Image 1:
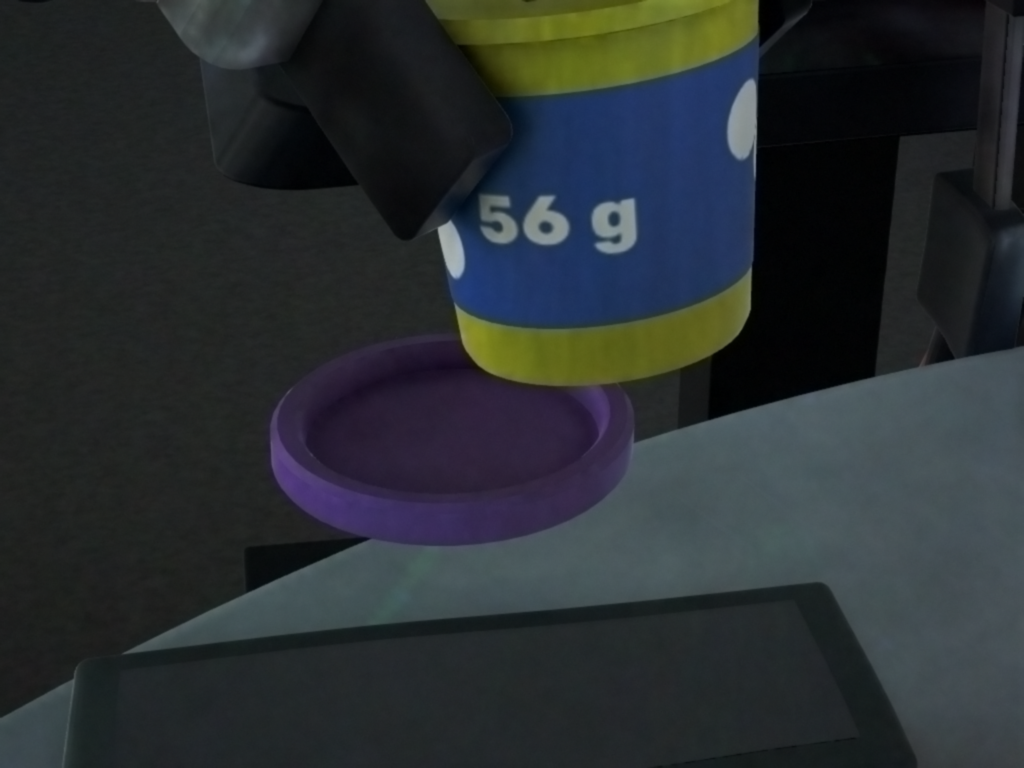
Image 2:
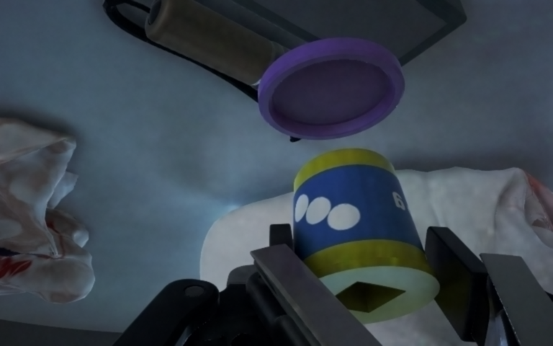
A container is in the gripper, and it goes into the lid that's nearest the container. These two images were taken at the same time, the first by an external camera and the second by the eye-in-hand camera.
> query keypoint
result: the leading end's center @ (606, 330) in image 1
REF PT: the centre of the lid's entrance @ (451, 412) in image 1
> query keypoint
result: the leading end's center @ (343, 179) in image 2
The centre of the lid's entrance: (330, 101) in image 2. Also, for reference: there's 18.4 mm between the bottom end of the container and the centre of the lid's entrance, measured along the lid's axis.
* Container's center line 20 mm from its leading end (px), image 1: (588, 182)
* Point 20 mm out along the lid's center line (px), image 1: (446, 281)
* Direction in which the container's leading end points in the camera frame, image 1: [0.13, 0.92, 0.37]
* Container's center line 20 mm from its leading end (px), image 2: (351, 224)
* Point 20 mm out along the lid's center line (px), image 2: (337, 150)
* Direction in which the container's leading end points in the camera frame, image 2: [-0.05, -0.80, 0.60]
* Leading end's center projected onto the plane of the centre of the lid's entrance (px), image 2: (337, 137)
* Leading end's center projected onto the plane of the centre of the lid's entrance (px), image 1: (606, 454)

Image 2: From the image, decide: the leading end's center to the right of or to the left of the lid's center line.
Right

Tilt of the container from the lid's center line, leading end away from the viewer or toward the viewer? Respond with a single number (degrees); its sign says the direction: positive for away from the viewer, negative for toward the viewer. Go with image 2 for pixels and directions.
9

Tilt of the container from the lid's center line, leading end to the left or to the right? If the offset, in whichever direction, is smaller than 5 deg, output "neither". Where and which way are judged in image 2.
neither

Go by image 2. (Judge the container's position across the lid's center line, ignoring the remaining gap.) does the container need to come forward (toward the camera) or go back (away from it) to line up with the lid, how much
forward, 24.6 mm

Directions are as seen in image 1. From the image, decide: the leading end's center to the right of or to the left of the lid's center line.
Right

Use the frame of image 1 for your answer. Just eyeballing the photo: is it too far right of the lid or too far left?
It's too far right.

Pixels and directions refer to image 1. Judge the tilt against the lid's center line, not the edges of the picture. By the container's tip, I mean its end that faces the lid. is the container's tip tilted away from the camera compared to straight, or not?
no

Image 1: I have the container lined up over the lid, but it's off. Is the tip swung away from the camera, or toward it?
Toward the camera.
